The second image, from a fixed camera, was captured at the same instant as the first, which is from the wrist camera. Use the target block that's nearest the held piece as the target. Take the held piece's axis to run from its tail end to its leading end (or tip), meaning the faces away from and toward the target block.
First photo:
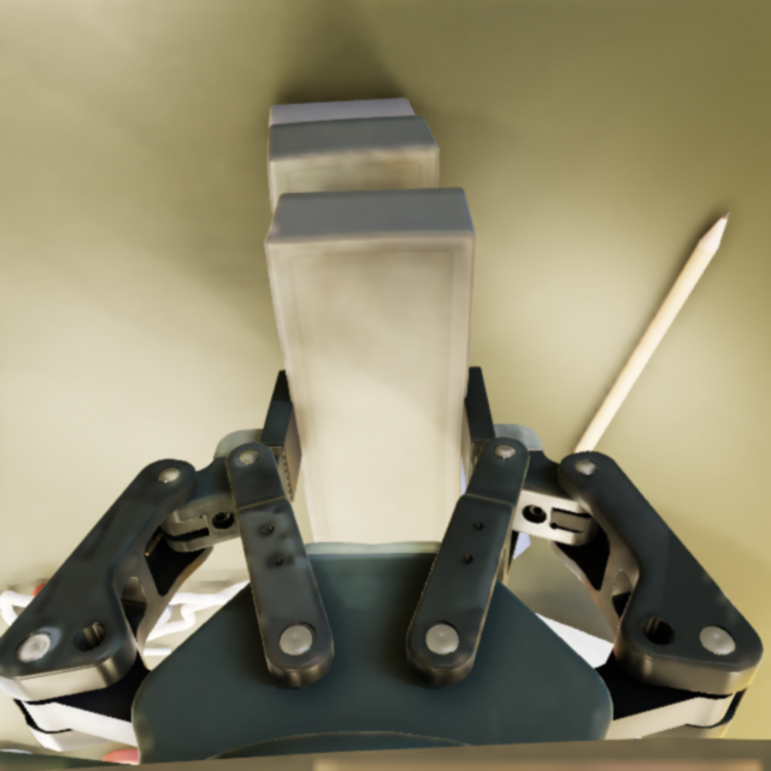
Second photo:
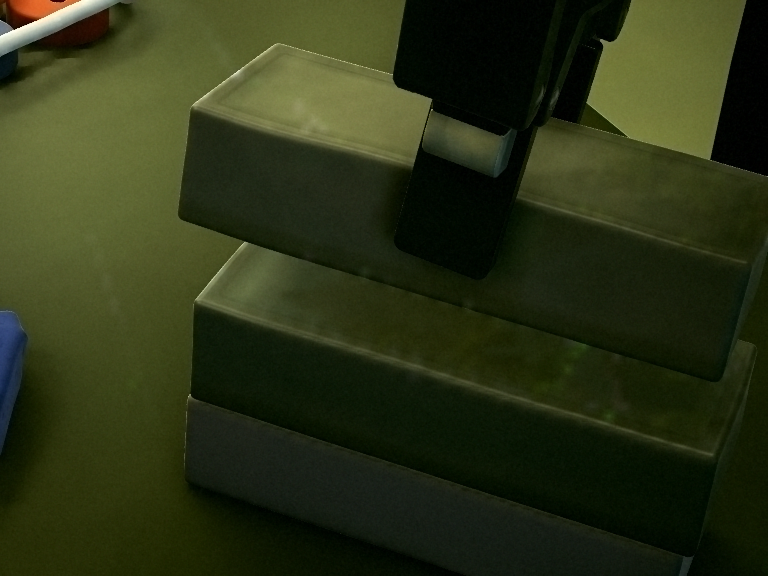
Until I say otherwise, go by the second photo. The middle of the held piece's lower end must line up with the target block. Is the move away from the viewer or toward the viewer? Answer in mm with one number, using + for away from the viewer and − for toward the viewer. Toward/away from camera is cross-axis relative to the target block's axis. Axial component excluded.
2.8
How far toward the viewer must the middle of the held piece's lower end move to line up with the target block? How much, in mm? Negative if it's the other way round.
-2.8
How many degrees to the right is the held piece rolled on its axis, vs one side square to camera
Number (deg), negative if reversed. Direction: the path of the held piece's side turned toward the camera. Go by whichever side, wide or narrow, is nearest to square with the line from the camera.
-12
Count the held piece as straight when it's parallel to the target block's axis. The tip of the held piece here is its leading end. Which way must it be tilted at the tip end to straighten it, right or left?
right
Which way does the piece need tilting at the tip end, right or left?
Right
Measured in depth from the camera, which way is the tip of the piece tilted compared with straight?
Toward the camera
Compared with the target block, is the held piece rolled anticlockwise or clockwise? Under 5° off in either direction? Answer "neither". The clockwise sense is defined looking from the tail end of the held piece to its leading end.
neither
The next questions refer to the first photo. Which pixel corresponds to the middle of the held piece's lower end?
[380, 371]
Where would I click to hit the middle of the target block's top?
[363, 332]
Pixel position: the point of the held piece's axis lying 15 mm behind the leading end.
[380, 401]
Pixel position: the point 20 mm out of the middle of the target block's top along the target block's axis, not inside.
[369, 367]
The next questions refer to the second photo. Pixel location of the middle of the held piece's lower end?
[470, 259]
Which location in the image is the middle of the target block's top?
[479, 322]
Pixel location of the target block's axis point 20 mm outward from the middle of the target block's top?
[490, 250]
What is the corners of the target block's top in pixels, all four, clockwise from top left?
[277, 204], [763, 341], [718, 461], [190, 302]
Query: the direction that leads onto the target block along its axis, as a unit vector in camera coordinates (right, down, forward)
[-0.10, 0.83, 0.55]
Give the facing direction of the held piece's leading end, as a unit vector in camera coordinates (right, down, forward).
[-0.15, 0.88, 0.46]
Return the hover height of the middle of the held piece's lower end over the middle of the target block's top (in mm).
18.4
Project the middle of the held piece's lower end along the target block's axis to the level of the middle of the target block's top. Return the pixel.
[460, 325]
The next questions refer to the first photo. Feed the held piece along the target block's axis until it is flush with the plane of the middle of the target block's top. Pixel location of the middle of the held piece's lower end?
[374, 339]
